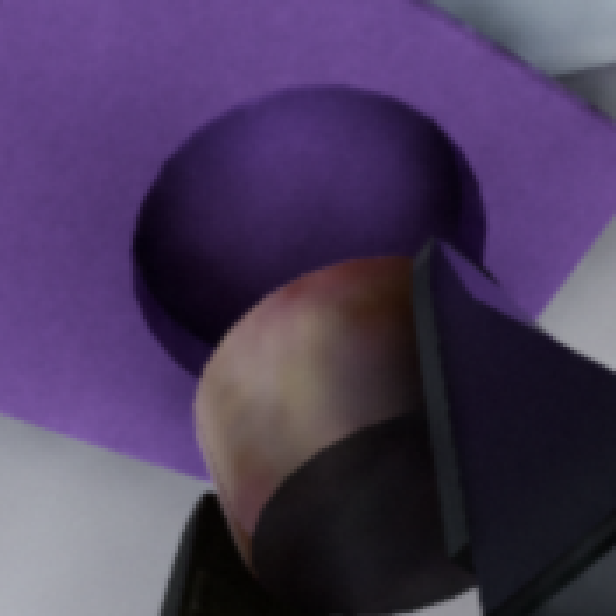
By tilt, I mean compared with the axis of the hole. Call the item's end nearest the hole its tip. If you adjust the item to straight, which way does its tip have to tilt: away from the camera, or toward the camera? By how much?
Away from the camera, 10 degrees
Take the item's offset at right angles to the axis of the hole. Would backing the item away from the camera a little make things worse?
Yes
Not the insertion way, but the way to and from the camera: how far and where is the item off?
20 mm too far from the camera
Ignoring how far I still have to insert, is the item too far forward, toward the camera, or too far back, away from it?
It's too far back.
